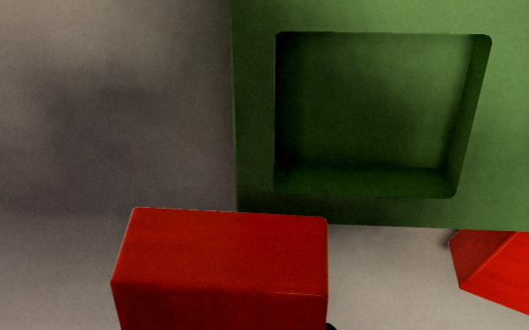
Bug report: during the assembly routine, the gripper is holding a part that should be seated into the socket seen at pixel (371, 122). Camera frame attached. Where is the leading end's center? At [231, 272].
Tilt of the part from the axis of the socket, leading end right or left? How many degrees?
right, 1°
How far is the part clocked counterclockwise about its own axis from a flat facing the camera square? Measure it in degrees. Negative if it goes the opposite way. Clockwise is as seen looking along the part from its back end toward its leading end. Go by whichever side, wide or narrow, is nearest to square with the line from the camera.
7
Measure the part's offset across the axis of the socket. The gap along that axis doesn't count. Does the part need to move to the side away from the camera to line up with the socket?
No
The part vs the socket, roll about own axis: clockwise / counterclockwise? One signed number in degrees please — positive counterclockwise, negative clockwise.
0
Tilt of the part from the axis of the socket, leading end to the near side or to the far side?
near side
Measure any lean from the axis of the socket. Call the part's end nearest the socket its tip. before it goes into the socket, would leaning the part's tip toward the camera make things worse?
yes
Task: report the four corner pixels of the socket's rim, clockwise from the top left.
[274, 30], [494, 34], [454, 199], [272, 192]
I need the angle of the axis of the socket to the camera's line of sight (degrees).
35°
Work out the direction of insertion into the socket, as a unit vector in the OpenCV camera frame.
[0.08, -0.60, 0.79]
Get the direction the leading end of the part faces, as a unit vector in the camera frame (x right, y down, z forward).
[0.10, -0.65, 0.76]
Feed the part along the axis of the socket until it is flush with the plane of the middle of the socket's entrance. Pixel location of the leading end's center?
[239, 206]
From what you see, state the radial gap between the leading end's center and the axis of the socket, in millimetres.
32 mm
